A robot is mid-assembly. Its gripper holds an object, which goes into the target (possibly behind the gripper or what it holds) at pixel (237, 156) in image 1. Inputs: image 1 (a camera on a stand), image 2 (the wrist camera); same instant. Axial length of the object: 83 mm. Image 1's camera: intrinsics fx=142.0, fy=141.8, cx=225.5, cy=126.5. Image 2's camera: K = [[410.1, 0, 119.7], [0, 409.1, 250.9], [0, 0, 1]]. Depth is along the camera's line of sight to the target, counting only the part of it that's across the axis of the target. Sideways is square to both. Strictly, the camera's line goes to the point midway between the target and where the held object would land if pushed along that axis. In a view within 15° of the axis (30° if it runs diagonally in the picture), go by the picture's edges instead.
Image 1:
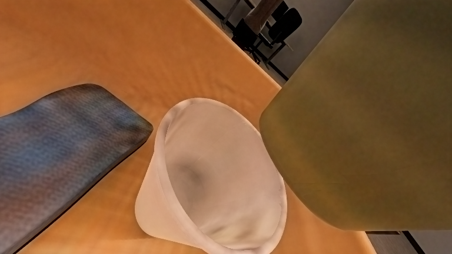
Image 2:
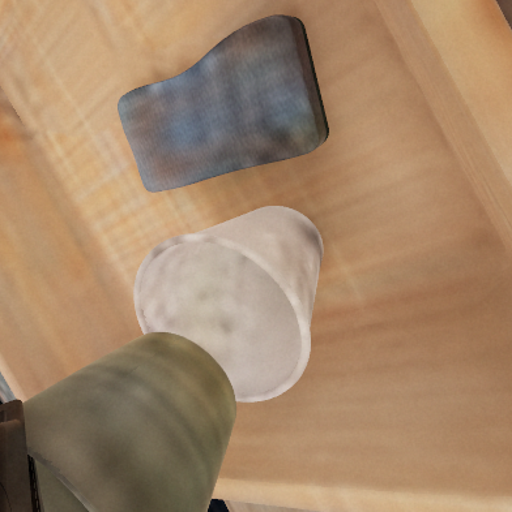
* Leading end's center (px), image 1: (299, 159)
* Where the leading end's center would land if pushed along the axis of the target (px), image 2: (207, 350)

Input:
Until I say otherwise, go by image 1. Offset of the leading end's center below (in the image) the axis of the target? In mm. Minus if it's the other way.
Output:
15.7
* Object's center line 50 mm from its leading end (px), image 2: (111, 466)
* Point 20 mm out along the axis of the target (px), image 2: (188, 345)

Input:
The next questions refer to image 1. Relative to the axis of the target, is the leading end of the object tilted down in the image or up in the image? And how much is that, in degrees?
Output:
Down, 3°

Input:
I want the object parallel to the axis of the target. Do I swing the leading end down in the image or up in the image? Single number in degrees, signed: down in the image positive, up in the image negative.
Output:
-3
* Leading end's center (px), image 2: (179, 384)

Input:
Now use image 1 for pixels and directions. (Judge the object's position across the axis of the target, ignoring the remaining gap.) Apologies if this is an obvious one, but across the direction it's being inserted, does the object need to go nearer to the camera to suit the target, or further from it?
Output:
nearer
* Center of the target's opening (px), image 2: (209, 323)
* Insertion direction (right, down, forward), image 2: [0.60, -0.37, 0.71]
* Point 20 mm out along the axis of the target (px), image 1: (264, 138)
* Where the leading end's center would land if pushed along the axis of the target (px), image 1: (254, 180)
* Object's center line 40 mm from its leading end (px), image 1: (415, 96)

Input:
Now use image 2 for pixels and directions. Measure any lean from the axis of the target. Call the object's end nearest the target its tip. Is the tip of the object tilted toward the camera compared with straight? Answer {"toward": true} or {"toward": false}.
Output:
{"toward": false}
